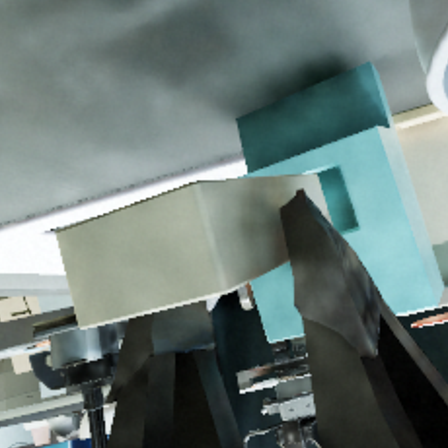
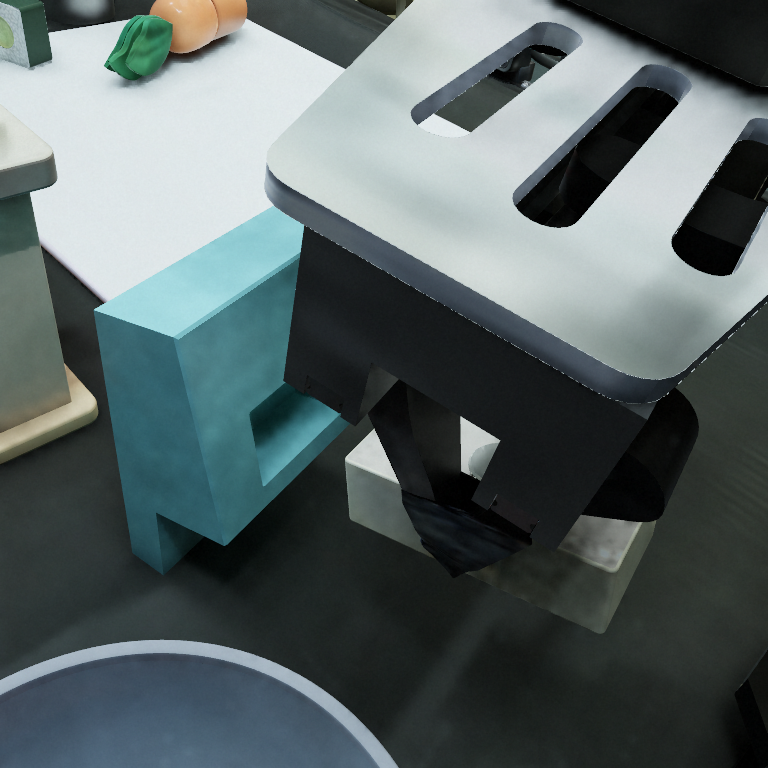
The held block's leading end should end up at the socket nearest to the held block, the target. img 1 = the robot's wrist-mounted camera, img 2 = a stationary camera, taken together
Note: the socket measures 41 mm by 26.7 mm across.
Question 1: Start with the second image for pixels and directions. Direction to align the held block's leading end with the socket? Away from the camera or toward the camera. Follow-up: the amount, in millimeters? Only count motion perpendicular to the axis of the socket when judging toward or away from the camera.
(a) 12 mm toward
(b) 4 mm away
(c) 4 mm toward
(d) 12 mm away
b
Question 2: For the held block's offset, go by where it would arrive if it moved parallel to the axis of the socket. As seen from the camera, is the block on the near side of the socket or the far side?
near
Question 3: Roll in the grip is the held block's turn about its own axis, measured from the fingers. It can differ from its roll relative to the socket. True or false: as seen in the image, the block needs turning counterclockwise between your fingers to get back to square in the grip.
True
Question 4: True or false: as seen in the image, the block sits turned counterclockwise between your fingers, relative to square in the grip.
False
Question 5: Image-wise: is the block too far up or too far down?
Too far down
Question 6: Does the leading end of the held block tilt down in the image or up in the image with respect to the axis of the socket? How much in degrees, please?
up, 1.0°
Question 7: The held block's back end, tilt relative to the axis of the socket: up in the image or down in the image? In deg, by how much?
down, 1.0°
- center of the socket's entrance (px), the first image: [300, 211]
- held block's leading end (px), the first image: [278, 219]
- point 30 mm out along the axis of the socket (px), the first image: [266, 221]
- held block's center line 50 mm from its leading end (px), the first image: [190, 243]
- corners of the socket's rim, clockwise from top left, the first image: [244, 193], [338, 161], [360, 229], [264, 257]
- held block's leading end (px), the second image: [381, 451]
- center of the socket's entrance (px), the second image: [301, 411]
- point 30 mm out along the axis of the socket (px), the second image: [389, 443]
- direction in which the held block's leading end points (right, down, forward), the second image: [-0.84, -0.29, 0.46]
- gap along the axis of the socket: 30 mm
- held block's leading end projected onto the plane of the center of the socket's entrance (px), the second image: [291, 417]
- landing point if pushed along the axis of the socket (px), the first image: [311, 209]
